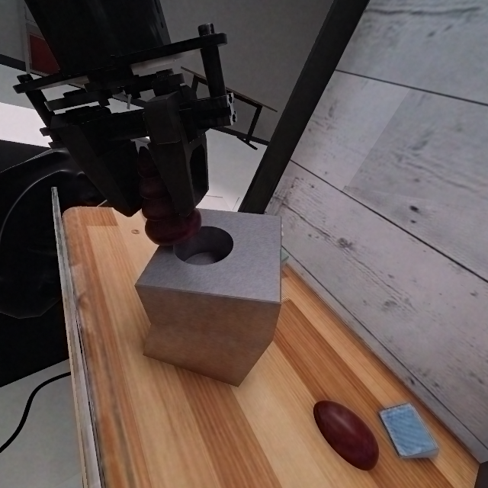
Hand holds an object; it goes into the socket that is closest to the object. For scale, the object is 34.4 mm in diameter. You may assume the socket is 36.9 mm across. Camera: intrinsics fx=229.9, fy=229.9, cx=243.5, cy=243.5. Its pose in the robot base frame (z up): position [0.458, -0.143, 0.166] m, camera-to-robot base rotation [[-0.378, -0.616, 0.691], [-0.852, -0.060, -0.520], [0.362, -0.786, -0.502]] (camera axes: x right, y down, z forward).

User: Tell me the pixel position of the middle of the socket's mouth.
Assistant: (203, 243)
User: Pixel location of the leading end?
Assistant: (178, 232)
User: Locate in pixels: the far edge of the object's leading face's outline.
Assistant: (177, 221)
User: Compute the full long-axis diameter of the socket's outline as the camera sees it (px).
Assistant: 60 px
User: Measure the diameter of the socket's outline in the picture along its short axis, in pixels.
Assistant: 39 px
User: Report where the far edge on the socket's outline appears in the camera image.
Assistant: (200, 226)
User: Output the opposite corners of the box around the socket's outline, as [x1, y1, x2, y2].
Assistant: [173, 226, 233, 265]
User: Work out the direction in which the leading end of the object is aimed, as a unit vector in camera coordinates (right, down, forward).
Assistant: [0.18, 0.79, 0.58]
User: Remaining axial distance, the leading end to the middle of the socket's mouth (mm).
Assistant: 3.3 mm
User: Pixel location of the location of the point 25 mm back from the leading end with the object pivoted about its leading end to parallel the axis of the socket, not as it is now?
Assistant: (171, 197)
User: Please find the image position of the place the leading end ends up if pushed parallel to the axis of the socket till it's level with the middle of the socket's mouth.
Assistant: (178, 236)
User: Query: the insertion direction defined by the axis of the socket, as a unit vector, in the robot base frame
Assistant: [0.00, -0.36, -0.93]
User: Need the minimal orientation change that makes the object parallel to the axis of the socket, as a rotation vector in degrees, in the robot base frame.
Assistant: [10, -8, 3]
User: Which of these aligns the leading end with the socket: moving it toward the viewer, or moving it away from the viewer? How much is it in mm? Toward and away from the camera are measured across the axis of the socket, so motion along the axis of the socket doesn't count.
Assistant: Toward, 10.2 mm
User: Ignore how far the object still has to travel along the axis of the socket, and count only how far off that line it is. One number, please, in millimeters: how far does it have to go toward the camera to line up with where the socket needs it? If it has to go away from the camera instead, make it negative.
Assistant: +10.2 mm
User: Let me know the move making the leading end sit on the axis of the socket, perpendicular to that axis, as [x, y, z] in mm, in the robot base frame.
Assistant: [-11.9, -12.4, 4.7]
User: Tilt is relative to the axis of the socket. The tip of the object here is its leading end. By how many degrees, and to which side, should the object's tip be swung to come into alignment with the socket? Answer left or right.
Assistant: 10.7 degrees, left
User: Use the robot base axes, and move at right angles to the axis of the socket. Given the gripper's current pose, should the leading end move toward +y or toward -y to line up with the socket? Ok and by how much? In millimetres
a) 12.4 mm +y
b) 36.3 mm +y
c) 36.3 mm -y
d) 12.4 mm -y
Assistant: d
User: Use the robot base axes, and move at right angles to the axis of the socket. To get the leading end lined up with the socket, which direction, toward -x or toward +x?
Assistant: -x
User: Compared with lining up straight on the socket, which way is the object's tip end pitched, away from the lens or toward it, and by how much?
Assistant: Toward the lens, 7.7°
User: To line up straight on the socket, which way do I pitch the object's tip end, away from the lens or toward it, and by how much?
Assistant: Away from the lens, 7.7°
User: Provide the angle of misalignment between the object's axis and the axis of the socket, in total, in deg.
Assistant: 13.2°
